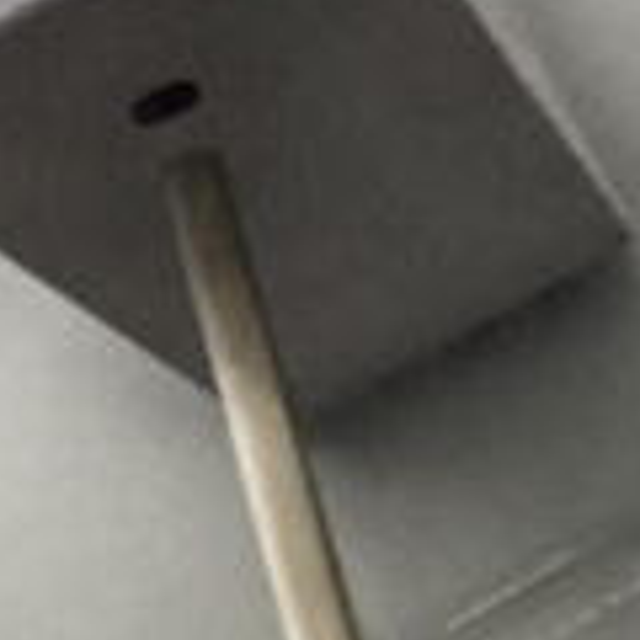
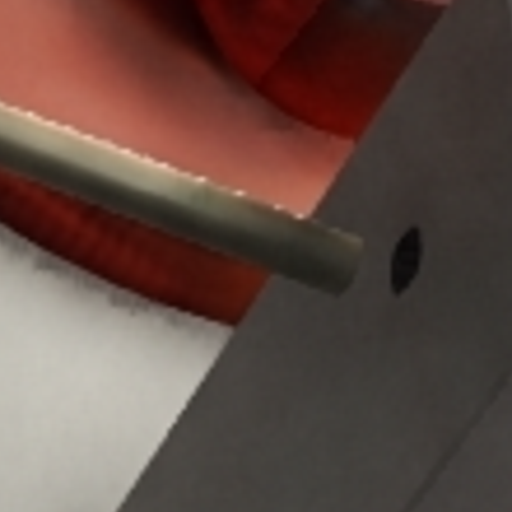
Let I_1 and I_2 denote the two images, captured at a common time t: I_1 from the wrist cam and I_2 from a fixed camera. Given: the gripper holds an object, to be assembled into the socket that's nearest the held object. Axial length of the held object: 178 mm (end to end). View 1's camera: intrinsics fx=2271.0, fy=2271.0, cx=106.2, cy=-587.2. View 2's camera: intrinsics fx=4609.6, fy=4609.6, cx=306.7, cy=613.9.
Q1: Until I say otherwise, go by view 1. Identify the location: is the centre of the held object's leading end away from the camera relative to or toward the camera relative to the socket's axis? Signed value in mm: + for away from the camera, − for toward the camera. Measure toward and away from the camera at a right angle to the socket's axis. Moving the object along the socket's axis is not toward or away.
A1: +3
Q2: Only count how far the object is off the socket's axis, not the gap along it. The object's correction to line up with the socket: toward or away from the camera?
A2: Toward
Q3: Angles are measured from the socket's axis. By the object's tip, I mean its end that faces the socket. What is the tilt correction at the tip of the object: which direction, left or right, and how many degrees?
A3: Left, 7°
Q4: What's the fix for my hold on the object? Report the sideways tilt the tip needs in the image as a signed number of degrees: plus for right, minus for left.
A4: -7°
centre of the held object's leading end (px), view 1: (191, 165)
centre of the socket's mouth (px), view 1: (165, 103)
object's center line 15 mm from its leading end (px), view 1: (253, 385)
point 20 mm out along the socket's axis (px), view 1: (281, 384)
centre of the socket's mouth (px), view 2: (406, 260)
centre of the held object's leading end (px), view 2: (348, 267)
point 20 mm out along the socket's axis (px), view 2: (166, 196)
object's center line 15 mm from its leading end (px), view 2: (170, 200)
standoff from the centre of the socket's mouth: 4 mm
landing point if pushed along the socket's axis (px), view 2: (389, 278)
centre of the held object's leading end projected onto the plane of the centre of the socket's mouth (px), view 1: (173, 119)
